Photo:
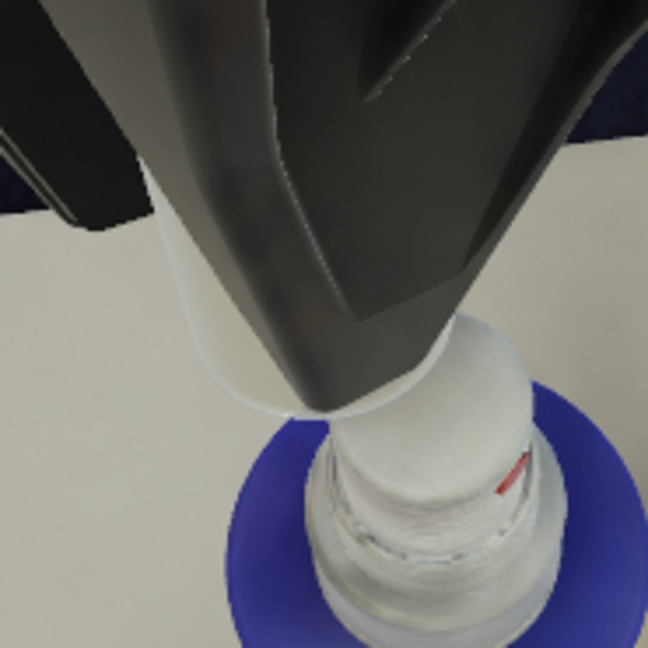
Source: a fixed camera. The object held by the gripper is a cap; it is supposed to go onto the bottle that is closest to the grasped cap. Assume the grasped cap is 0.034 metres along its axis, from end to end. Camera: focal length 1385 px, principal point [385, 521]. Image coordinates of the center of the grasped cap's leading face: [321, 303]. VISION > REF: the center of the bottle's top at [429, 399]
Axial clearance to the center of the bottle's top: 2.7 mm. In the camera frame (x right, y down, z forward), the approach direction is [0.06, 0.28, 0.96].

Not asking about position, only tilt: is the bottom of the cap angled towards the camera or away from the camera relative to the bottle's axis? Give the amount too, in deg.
towards, 8°
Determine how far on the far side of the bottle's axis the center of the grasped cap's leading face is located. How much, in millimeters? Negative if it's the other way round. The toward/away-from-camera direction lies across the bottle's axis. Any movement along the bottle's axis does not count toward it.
+9.0
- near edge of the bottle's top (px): [446, 498]
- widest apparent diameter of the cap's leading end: 267 px
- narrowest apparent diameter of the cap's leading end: 223 px
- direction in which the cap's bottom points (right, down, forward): [0.04, 0.42, 0.91]
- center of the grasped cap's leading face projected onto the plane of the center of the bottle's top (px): [324, 317]
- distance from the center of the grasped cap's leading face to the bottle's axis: 11.8 mm
